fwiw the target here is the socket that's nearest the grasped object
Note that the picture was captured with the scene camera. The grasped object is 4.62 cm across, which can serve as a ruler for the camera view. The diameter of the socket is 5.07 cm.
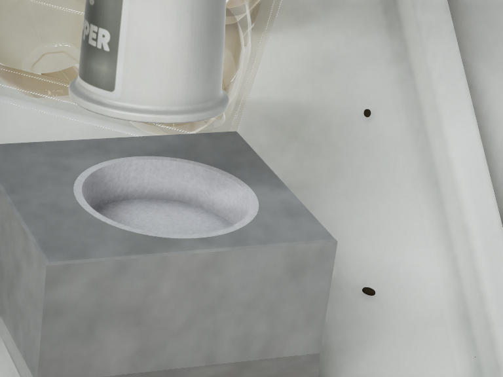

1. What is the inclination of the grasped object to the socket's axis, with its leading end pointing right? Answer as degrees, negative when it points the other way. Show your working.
Leading end at [148, 100]
20 mm back along its center line: [153, 33]
If it were straight, that would be at [155, 35]
The difference has a component of 1.8 px left
At about 3.54 px/mm, that's 1.8 / 3.54 = 0.5 mm
Its tail end leans asin(0.5 / 20) = 1° that way, so its leading end points right
So: 1
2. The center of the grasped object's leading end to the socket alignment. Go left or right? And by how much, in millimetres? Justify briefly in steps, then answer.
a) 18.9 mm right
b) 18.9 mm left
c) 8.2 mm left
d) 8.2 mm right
Leading end at [148, 100], socket at [166, 195]
Gap along the axis ≈ 32.7 mm
Pushed straight in, it lands at [138, 202]
Its miss has a component of 27.7 px left
Scale that way ≈ 3.37 px/mm
Offset = 27.7 / 3.37 = 8.2 mm
So: d
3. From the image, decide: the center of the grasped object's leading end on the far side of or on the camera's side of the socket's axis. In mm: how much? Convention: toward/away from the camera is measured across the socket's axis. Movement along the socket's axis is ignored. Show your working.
Leading end at [148, 100], socket at [166, 195]
Gap along the axis ≈ 32.7 mm
Pushed straight in, it lands at [138, 202]
Its miss has a component of 10.0 px towards the camera
Scale that way ≈ 1.46 px/mm
Offset = 10.0 / 1.46 = 6.8 mm
So: camera's side, 6.8 mm
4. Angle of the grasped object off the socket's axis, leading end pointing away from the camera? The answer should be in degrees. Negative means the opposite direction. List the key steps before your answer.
If it were straight, the grasped object would be seen about 67° from end-on
It's seen about 74° from end-on
Its tail end leans 74 - 67 = 7° away from the camera, so its leading end points towards the camera
So: -7
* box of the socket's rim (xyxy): [82, 159, 250, 234]
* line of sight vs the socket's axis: 64°
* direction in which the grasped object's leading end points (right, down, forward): [-0.09, 0.94, 0.33]
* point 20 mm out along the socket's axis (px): [173, 134]
